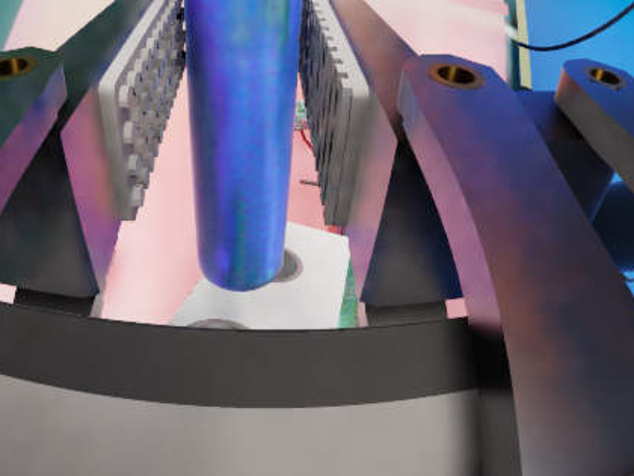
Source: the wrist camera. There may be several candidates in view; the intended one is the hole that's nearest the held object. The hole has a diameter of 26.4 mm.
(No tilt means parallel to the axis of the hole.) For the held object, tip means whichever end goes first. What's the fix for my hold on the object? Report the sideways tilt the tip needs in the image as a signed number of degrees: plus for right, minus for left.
-8°

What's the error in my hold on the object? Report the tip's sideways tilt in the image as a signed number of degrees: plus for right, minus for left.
8°

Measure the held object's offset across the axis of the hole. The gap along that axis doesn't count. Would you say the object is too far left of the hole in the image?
Yes

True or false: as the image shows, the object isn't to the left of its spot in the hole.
False

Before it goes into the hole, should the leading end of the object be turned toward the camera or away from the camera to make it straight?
toward

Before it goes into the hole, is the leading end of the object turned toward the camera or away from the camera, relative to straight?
away

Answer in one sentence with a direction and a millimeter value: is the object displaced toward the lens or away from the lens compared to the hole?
It is displaced 3.3 mm away from the lens.
